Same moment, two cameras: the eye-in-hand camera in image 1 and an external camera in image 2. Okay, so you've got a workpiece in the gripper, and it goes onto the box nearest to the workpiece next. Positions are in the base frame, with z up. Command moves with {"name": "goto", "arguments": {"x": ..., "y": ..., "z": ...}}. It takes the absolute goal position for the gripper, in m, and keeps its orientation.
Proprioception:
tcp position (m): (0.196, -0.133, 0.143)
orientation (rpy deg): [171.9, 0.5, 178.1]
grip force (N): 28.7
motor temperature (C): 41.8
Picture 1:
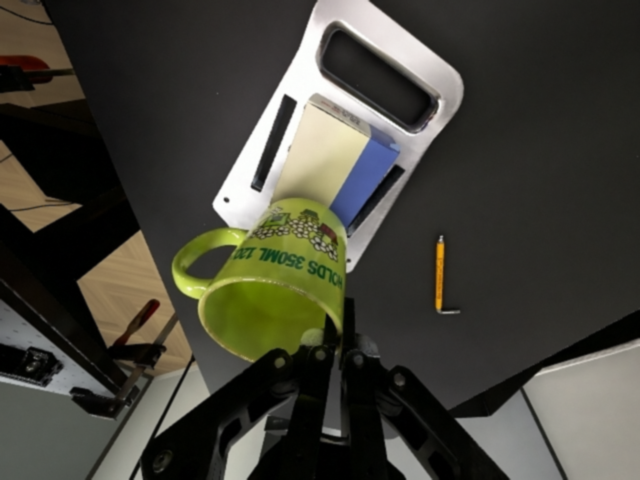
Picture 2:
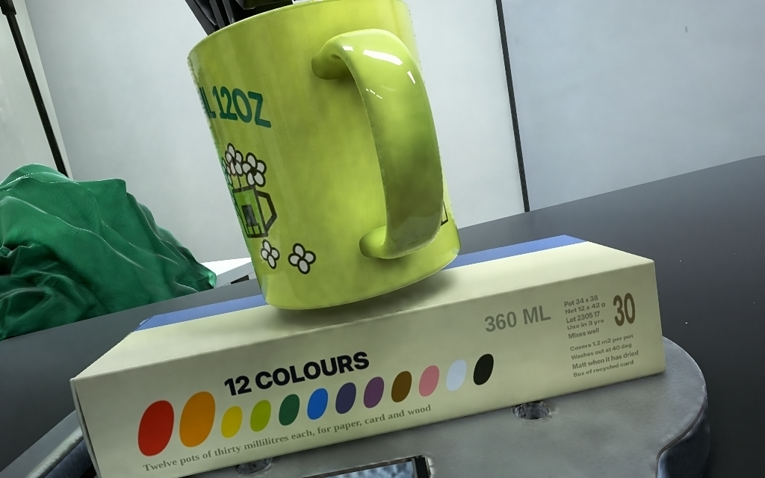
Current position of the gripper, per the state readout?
(0.196, -0.133, 0.143)
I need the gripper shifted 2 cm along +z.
{"name": "goto", "arguments": {"x": 0.196, "y": -0.133, "z": 0.163}}
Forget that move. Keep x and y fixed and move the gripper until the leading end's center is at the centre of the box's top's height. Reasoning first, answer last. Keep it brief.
Now at (0.196, -0.133, 0.143)
Move by (0.000, 0.000, -0.008)
x: 0.196 + 0.000 = 0.196
y: -0.133 + 0.000 = -0.133
z: 0.143 - 0.008 = 0.135
=> {"name": "goto", "arguments": {"x": 0.196, "y": -0.133, "z": 0.135}}
